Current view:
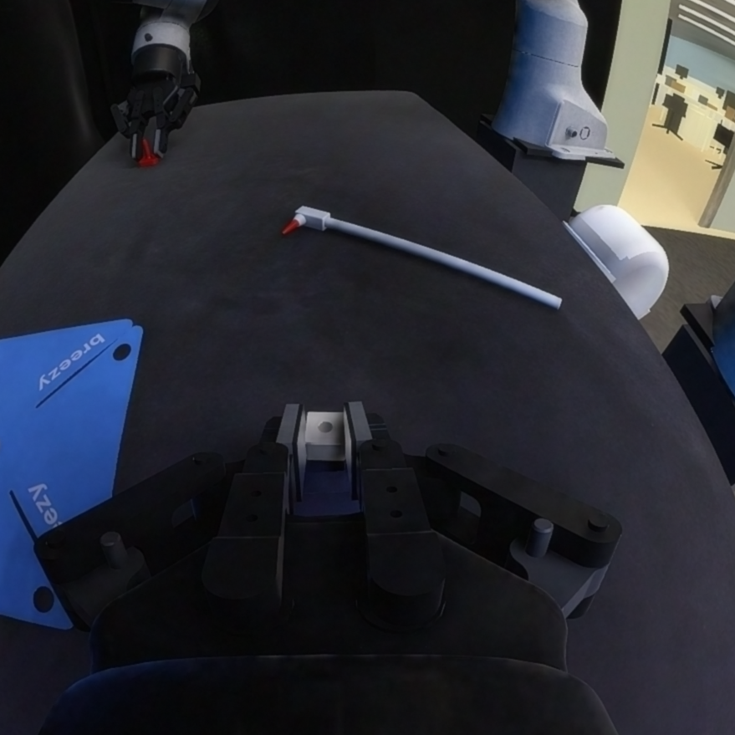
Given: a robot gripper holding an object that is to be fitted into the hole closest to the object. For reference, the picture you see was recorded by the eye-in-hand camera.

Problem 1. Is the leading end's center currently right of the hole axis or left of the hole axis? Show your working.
Leading end at x=326, y=444, hole at x=323, y=453
Gap along the axis ≈ 2.4 mm
Pushed straight in, it lands at x=326, y=447
Its miss has a component of 3.6 px right
Scale that way ≈ 2.37 px/mm
Offset = 3.6 / 2.37 = 1.5 mm
Final answer: right
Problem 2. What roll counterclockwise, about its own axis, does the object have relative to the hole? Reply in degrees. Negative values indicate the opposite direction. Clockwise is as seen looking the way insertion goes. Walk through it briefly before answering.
Across its leading end, its midline runs from x=306, y=444 to x=346, y=445
Matched to the hole, that would run from x=306, y=445 to x=346, y=443
So it's rolled about 6° clockwise
Final answer: -6
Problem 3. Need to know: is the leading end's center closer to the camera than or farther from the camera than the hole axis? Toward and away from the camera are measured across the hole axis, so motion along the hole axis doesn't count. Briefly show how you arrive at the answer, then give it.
Leading end at x=326, y=444, hole at x=323, y=453
Gap along the axis ≈ 2.4 mm
Pushed straight in, it lands at x=326, y=447
Its miss has a component of 5.6 px farther from the camera
Scale that way ≈ 2.09 px/mm
Offset = 5.6 / 2.09 = 2.7 mm
Final answer: farther
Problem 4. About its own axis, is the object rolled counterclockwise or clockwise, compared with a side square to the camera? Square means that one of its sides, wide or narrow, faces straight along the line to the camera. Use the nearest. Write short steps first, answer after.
Across its leading end, its midline runs from x=306, y=444 to x=346, y=445
Square to the camera, that would run from x=306, y=445 to x=346, y=443
So it's rolled about 6° clockwise
Final answer: clockwise
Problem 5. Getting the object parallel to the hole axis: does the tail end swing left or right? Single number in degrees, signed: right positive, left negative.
0
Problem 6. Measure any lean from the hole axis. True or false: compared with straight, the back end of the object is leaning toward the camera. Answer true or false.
false
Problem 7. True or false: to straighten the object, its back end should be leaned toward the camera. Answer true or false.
true
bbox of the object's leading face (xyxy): [305, 428, 346, 461]
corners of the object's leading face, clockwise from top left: x=308, y=428, x=346, y=429, x=345, y=461, x=305, y=460
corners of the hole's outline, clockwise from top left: x=302, y=436, x=342, y=434, x=345, y=470, x=303, y=472
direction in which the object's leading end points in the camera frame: [0.06, 0.75, 0.66]
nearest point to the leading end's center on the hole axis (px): x=323, y=450
